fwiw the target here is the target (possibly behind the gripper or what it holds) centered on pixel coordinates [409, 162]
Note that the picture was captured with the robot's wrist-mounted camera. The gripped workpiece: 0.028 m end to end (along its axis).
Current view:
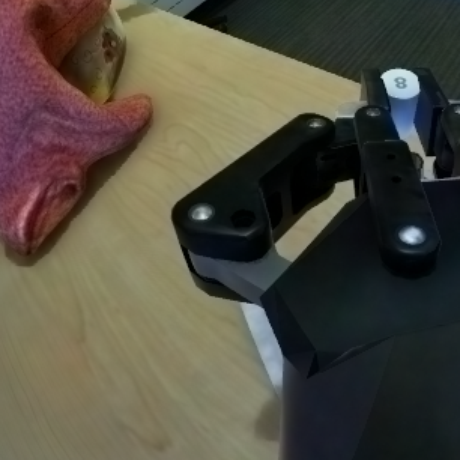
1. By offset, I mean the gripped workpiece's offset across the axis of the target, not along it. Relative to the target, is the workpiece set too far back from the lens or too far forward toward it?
Too far back from the lens, 7.8 mm.
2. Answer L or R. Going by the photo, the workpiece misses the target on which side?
L
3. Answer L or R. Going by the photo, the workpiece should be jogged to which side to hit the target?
R
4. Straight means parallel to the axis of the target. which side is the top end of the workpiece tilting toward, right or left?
right
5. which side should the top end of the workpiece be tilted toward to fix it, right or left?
left
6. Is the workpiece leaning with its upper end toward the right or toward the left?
Its upper end is leaning toward the right.
